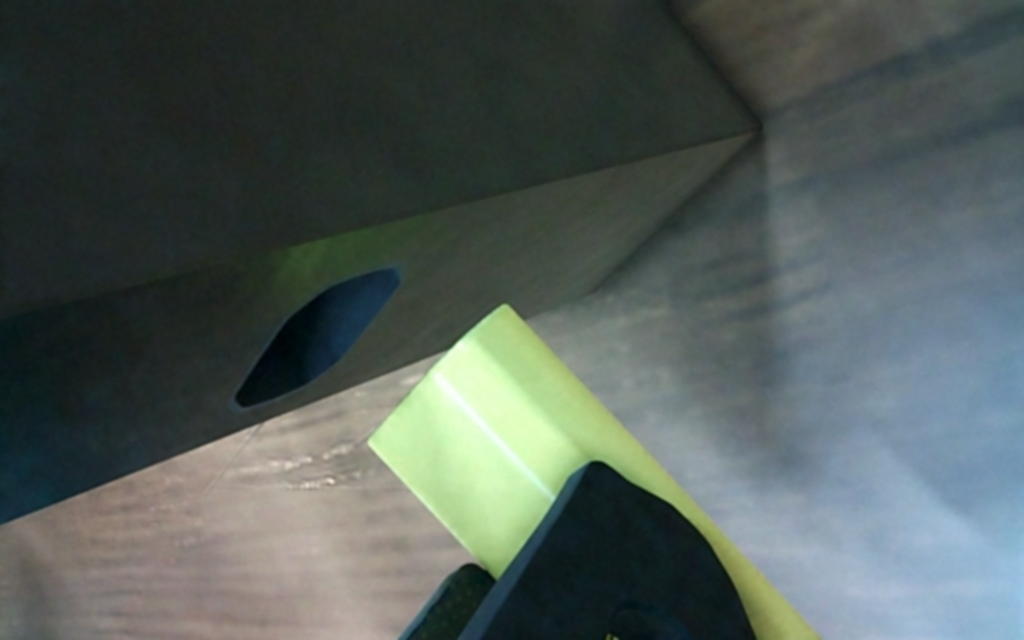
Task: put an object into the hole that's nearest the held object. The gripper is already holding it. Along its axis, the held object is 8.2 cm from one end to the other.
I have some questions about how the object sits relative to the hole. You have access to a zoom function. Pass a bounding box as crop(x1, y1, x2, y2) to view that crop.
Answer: crop(80, 0, 660, 580)
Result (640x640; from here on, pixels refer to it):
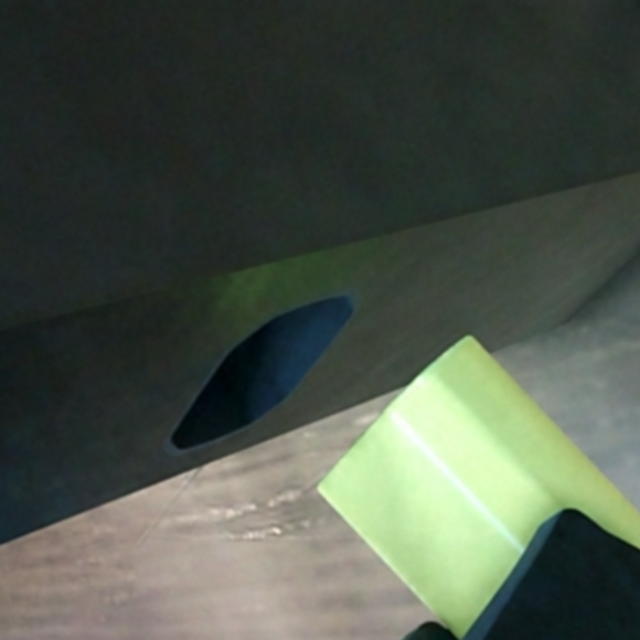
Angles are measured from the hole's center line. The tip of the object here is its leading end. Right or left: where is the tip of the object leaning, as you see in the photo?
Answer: left
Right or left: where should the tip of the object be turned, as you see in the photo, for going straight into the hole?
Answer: right
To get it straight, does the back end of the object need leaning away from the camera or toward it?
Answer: Toward the camera
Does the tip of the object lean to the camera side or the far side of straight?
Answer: It leans to the camera side, by 8°.
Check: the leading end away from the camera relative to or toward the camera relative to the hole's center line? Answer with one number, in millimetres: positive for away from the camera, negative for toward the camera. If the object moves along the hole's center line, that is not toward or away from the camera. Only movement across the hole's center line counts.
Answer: -0.9
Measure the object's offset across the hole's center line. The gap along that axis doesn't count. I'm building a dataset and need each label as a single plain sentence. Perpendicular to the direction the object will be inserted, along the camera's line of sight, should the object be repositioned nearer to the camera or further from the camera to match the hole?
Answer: It should be repositioned further from the camera.
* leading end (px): (390, 414)
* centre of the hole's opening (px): (261, 375)
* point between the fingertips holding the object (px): (539, 602)
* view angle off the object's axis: 86°
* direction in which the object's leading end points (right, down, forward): [-0.69, -0.72, 0.06]
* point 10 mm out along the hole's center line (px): (312, 457)
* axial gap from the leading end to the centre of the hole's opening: 10.8 mm
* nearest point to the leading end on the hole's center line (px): (317, 463)
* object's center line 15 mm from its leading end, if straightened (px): (473, 540)
